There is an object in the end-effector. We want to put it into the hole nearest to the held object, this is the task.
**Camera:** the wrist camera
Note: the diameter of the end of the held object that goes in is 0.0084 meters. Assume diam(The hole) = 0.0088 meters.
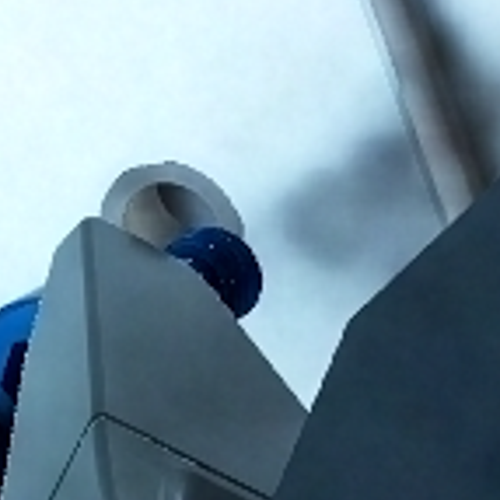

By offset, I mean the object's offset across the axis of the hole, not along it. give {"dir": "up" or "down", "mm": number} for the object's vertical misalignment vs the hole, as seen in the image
{"dir": "up", "mm": 1.7}
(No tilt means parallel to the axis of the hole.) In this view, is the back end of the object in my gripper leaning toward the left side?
Yes
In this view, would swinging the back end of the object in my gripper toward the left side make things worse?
Yes
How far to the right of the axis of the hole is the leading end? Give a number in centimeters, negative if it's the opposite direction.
+0.73
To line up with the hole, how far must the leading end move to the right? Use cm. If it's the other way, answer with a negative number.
-0.73
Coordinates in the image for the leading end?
(218, 273)
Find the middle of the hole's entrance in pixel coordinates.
(170, 229)
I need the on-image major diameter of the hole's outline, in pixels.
101
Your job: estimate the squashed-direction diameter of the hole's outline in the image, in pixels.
87
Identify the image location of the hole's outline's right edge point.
(219, 236)
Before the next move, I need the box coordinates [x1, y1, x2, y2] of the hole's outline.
[122, 182, 219, 275]
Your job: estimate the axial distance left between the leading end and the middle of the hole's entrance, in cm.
1.06
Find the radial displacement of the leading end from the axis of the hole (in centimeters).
0.75
